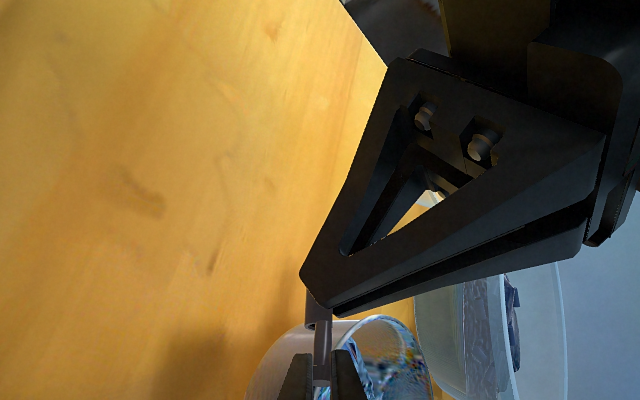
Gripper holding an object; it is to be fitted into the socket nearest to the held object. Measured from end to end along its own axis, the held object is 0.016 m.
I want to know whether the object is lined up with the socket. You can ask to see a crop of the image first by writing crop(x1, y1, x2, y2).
crop(270, 270, 400, 400)
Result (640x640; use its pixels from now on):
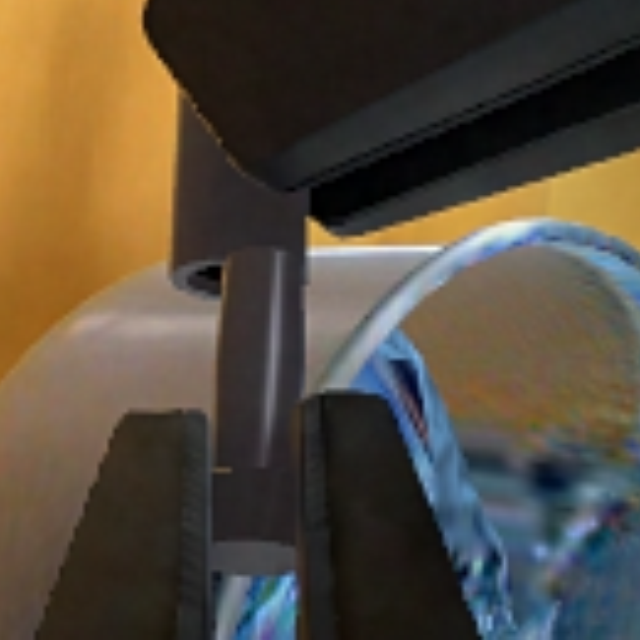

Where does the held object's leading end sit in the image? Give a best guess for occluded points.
[264, 263]

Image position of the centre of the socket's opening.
[238, 280]

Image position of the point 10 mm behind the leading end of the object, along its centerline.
[256, 440]

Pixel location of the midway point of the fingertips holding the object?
[252, 468]

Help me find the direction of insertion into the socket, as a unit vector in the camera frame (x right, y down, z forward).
[0.05, -0.79, 0.61]

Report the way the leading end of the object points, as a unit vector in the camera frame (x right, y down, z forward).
[0.05, -0.74, 0.67]

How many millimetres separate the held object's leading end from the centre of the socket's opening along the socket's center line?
1 mm

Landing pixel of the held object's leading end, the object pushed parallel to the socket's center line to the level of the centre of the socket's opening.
[264, 247]

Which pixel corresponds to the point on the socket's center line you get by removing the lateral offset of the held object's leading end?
[238, 295]

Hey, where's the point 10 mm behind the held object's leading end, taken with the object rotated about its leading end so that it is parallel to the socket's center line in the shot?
[257, 445]

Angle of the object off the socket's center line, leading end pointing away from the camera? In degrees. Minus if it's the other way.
5

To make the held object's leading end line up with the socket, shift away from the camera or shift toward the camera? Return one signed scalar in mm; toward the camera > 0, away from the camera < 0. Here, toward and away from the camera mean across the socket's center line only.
-6

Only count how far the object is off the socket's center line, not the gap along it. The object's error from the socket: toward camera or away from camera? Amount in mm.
Toward camera, 6 mm.

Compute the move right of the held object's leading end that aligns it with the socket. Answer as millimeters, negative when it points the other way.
-1
